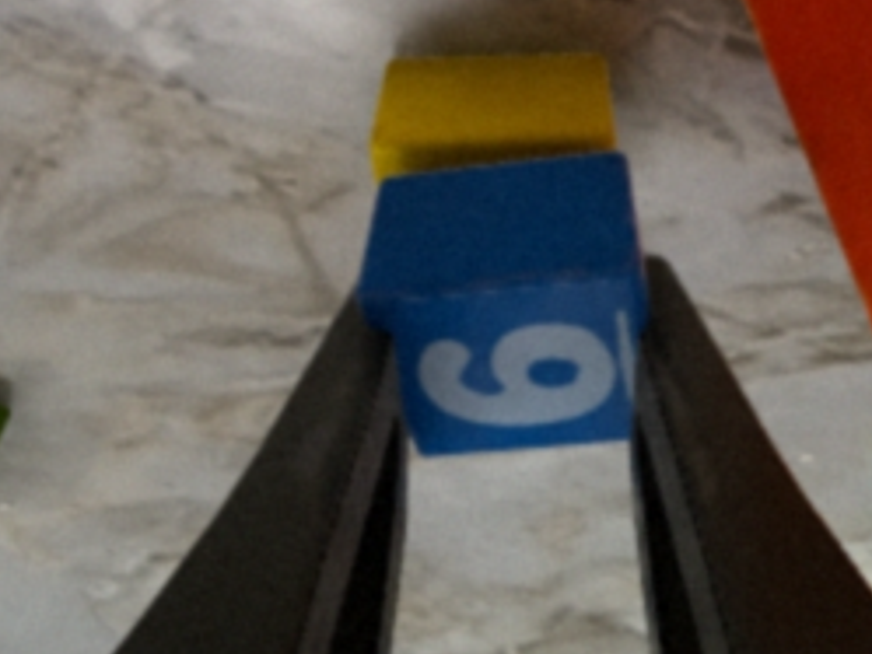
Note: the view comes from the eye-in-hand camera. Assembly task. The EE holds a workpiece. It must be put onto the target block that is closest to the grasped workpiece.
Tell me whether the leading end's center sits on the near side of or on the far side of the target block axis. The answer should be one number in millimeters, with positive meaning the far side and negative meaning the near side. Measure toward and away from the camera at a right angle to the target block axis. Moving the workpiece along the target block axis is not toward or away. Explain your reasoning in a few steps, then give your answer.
Leading end at [521, 243], target block at [496, 227]
Gap along the axis ≈ 3.4 mm
Pushed straight on, it lands at [521, 218]
Its miss has a component of 9.2 px to the near side
Scale that way ≈ 5.57 px/mm
Offset = 9.2 / 5.57 = 1.7 mm
=> -1.7

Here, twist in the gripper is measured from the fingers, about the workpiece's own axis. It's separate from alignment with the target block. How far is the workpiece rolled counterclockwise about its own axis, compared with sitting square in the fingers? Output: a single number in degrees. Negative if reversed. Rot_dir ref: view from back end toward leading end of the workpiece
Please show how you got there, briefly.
Across its leading end, its midline runs from [406, 255] to [640, 231]
Square in the fingers, that would run from [403, 242] to [640, 244]
So it's rolled about 9° counterclockwise
=> 9

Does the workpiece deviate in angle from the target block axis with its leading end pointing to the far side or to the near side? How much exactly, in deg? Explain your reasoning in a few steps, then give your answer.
If it were straight, the workpiece would be seen about 53° from end-on
It's seen about 52° from end-on
Its back end leans 53 - 52 = 1° to the near side, so its leading end points to the far side
=> Far side, 1 deg

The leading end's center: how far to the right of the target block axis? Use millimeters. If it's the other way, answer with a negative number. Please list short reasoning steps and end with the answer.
Leading end at [521, 243], target block at [496, 227]
Gap along the axis ≈ 3.4 mm
Pushed straight on, it lands at [521, 218]
Its miss has a component of 24.8 px right
Scale that way ≈ 8.22 px/mm
Offset = 24.8 / 8.22 = 3.0 mm
=> 3.0

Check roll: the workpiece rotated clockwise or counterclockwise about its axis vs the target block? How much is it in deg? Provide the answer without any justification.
Counterclockwise, 8 deg

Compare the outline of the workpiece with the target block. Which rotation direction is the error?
Counterclockwise

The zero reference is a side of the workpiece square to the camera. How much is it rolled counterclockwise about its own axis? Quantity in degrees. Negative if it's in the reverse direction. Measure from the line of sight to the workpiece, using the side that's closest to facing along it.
11

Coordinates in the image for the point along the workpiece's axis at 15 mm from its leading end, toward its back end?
[519, 374]

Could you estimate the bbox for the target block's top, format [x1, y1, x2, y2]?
[365, 140, 616, 302]

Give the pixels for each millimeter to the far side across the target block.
5.5

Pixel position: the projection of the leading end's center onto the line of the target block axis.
[495, 252]
